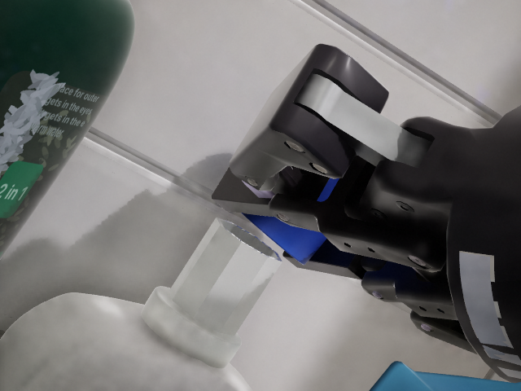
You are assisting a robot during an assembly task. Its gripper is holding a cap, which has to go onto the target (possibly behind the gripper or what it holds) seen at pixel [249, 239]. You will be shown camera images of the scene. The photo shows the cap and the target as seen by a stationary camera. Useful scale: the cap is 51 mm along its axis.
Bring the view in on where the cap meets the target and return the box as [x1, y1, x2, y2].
[210, 150, 360, 300]
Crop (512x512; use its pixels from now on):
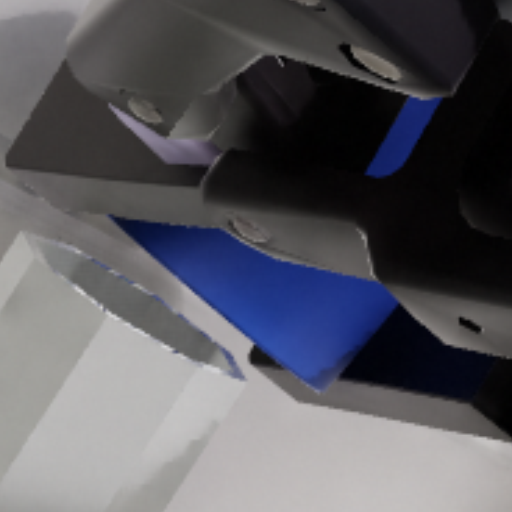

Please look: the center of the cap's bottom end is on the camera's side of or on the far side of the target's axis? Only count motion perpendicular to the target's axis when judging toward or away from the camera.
far side

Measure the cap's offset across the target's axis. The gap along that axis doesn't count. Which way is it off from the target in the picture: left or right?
Right

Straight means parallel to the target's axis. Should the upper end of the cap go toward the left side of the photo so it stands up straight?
Yes

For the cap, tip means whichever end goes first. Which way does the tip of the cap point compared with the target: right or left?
Left

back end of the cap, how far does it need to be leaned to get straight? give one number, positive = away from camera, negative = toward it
-6.2°

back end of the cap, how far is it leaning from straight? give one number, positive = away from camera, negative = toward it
+6.2°

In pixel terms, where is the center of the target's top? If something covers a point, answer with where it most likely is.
x=133, y=305

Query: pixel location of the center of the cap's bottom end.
x=199, y=290

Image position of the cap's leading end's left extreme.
x=73, y=184

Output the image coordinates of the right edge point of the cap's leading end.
x=324, y=396

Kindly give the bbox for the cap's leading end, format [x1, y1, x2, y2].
[76, 186, 322, 395]

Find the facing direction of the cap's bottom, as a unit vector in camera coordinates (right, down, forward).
[-0.65, 0.76, 0.02]

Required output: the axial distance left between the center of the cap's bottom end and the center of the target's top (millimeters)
3.3 mm

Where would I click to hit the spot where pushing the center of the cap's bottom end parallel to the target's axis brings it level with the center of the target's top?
x=180, y=319
